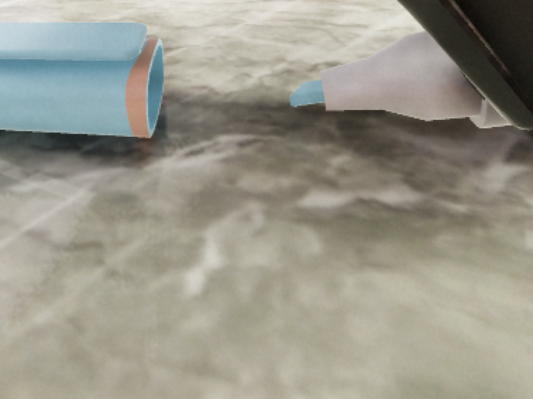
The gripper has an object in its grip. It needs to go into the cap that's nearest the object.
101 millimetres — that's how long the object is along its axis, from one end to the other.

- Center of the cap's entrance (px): [156, 85]
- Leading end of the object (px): [290, 98]
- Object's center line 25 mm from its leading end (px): [442, 74]
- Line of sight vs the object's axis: 86 deg
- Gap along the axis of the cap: 25.7 mm
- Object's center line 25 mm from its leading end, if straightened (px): [434, 102]
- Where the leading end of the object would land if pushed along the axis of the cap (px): [157, 94]

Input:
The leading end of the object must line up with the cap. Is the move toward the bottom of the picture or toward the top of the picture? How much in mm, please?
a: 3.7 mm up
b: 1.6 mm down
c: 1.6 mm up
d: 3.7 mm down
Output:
c

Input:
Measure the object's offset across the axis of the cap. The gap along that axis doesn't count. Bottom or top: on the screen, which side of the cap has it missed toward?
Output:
bottom

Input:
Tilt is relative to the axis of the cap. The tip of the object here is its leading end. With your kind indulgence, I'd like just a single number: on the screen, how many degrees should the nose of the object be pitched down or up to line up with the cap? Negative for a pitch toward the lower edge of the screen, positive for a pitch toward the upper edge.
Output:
+11°

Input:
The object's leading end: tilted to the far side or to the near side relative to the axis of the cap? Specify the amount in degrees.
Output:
Far side, 11 deg

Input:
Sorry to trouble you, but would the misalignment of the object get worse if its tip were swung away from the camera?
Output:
Yes
